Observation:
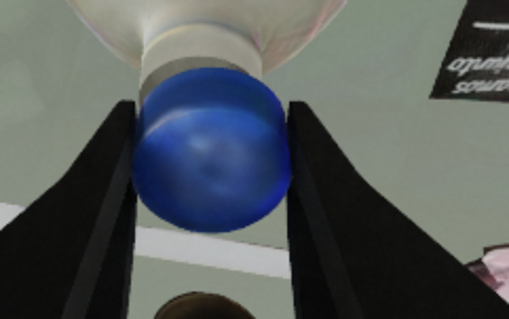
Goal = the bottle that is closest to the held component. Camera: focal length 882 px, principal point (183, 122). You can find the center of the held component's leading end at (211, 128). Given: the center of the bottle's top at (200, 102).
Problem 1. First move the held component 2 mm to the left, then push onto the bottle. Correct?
Not yet. Tilt the held component's tail end 8° away from the viewer, pivoting on its leading end. Then make that move, and slide it straight on.
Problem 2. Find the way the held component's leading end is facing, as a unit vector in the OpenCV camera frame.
[0.03, -0.62, 0.78]
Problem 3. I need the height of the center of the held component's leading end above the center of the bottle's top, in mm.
7
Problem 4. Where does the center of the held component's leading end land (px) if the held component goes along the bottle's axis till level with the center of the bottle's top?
(211, 102)
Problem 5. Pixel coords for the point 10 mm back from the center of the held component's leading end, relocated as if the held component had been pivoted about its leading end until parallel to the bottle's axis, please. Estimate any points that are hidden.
(210, 169)
